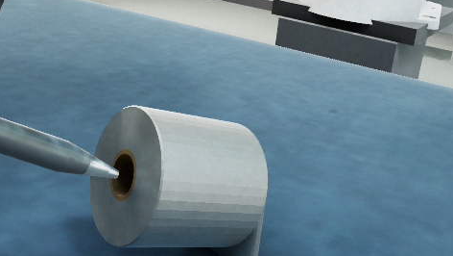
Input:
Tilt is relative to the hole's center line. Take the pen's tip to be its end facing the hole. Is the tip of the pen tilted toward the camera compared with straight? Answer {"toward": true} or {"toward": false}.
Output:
{"toward": false}
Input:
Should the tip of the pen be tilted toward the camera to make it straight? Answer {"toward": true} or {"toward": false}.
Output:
{"toward": true}
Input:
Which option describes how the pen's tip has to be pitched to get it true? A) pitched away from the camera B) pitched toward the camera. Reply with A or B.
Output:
B
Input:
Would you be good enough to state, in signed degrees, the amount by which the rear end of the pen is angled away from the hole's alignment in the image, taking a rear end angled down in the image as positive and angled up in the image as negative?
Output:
-11°
